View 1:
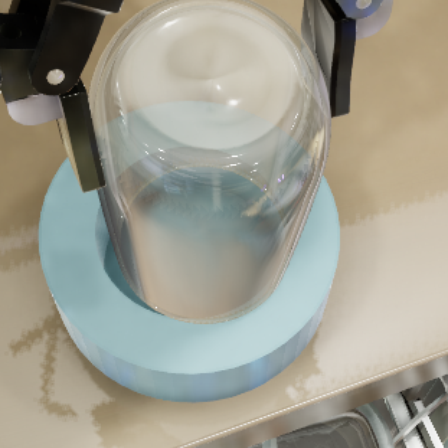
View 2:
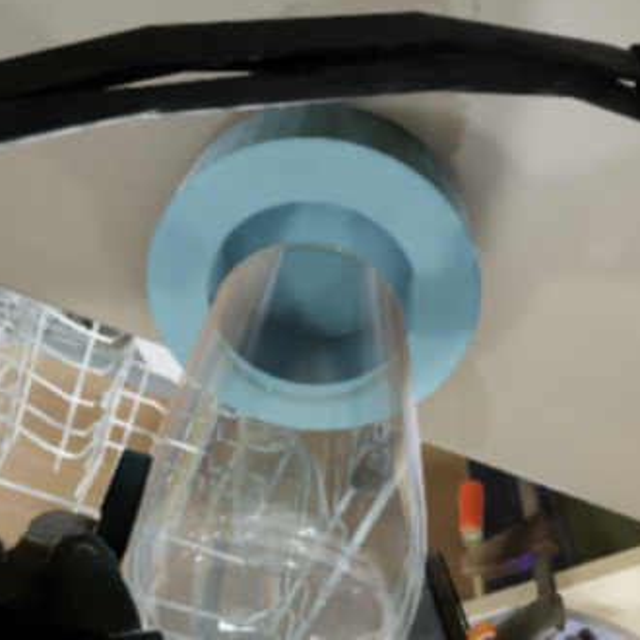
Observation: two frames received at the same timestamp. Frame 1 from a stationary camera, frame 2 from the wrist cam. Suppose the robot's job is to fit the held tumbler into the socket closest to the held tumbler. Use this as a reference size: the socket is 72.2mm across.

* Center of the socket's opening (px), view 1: [191, 230]
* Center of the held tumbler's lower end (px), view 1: [203, 241]
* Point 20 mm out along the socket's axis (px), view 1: [189, 206]
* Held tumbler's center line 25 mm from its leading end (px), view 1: [205, 214]
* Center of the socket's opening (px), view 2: [311, 298]
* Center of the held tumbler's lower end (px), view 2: [308, 324]
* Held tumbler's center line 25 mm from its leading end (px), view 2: [301, 370]
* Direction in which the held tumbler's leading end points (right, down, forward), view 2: [0.08, -0.49, 0.87]
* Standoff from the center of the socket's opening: 4 mm
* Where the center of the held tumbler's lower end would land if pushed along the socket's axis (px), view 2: [309, 319]
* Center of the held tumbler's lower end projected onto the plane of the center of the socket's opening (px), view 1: [203, 245]
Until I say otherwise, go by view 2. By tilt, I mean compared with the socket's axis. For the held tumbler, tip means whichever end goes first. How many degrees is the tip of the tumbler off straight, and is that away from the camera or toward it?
3°, toward the camera
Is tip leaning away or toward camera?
toward
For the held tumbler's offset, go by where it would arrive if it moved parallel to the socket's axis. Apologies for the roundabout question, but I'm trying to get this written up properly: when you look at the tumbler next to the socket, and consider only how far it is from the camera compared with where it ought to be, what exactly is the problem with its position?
It's too far from the camera
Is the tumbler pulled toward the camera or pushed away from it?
pushed
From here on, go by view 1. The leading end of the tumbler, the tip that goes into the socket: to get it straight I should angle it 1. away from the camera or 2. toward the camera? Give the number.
2
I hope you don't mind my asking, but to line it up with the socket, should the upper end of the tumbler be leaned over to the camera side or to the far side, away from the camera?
Far side
